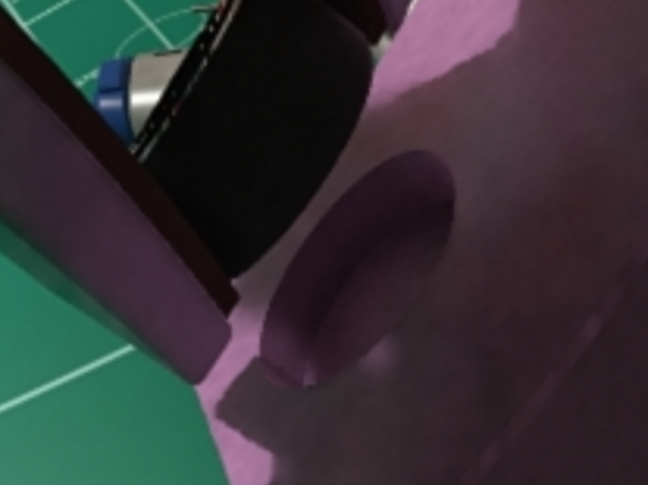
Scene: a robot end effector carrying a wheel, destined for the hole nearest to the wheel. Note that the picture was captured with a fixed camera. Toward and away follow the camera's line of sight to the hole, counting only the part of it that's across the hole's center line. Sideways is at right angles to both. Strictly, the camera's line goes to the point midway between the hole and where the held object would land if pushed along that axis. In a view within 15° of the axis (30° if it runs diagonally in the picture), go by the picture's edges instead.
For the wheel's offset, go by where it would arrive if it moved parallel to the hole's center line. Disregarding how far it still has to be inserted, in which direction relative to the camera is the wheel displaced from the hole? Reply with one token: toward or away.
toward
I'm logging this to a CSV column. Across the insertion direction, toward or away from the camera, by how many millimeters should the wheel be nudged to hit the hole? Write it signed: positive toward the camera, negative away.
-6.4
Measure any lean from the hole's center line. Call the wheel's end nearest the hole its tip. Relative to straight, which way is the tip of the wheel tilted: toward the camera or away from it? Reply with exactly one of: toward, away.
toward
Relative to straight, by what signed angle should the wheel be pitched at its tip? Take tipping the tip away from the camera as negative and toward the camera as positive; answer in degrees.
-6.4°
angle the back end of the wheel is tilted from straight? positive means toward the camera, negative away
-6.4°
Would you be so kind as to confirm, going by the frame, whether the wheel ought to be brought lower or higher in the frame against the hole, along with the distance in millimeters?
Lower, 2.7 mm
